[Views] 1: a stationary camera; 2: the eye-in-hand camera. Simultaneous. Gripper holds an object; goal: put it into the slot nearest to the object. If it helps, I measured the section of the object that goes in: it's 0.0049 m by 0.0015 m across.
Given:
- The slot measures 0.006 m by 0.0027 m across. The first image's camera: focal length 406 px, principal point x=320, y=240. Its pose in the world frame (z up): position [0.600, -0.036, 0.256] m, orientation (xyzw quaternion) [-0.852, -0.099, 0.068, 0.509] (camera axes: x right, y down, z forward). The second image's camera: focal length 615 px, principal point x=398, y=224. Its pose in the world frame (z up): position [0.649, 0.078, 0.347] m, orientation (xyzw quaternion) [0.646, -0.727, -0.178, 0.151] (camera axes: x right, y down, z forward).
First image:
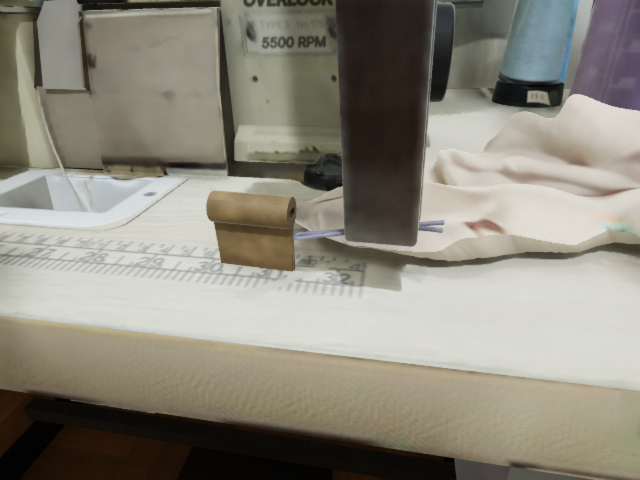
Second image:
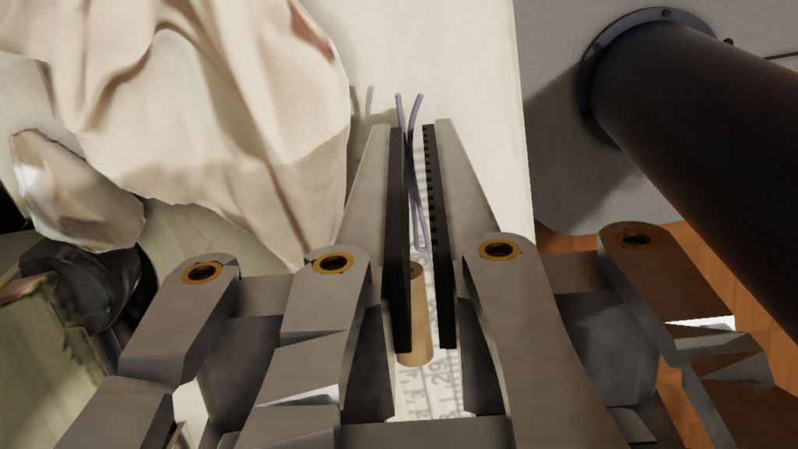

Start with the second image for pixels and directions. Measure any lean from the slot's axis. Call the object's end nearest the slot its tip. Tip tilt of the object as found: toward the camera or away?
As found, the tip is tilted 11.2° away from the camera.

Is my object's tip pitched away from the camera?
Yes.
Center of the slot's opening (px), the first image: x=291, y=213
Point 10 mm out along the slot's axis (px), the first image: x=319, y=215
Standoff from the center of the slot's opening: 2.1 mm

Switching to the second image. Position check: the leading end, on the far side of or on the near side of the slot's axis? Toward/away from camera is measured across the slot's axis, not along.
Far side

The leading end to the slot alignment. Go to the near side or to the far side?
Near side
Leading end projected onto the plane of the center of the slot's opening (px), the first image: x=287, y=236
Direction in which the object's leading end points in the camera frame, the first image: [-0.95, 0.08, 0.30]

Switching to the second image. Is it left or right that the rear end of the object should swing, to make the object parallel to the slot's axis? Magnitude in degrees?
Right, 0.9 degrees
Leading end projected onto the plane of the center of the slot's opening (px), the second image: x=424, y=257
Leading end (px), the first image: x=293, y=236
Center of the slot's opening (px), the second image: x=403, y=270
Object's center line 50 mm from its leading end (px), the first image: x=442, y=224
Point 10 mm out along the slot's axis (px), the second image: x=399, y=240
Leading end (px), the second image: x=423, y=251
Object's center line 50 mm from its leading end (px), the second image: x=402, y=96

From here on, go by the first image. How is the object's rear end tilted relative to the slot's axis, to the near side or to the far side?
Near side

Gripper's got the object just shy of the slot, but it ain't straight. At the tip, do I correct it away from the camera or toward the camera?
Toward

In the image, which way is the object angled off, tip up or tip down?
Tip down

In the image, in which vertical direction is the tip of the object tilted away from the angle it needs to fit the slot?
Down
